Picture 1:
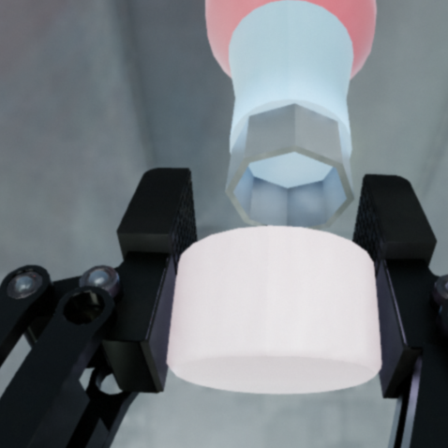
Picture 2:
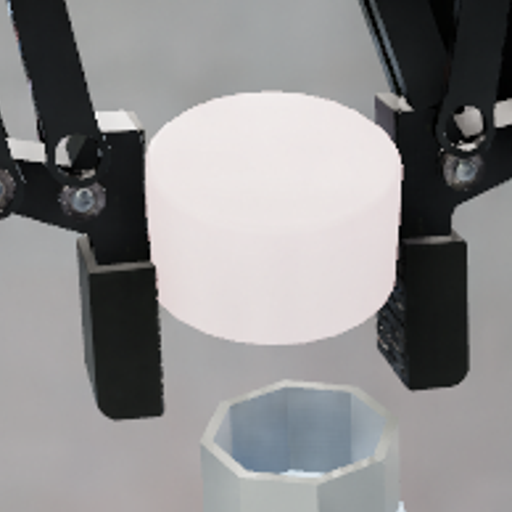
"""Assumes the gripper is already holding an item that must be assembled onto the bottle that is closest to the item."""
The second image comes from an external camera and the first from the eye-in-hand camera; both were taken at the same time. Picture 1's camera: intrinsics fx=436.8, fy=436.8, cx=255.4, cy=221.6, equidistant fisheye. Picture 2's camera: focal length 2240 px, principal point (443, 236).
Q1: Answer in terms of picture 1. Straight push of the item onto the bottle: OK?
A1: No. Swing the item's back end 9 degrees nearer to the camera, pivoting on its leading end. Move the item 2 mm to the right and 4 mm further from the camera. Then guide it straight on.
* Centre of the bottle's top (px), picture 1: (290, 195)
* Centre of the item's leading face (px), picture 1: (275, 275)
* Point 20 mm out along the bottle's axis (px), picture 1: (288, 285)
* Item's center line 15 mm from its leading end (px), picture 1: (274, 372)
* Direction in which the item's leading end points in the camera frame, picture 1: [0.03, -0.86, 0.52]
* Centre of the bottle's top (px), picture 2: (300, 430)
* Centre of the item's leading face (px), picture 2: (271, 267)
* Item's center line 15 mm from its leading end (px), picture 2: (273, 163)
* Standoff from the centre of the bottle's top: 21 mm
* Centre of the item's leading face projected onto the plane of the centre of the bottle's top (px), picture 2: (277, 416)
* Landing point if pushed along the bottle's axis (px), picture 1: (279, 180)
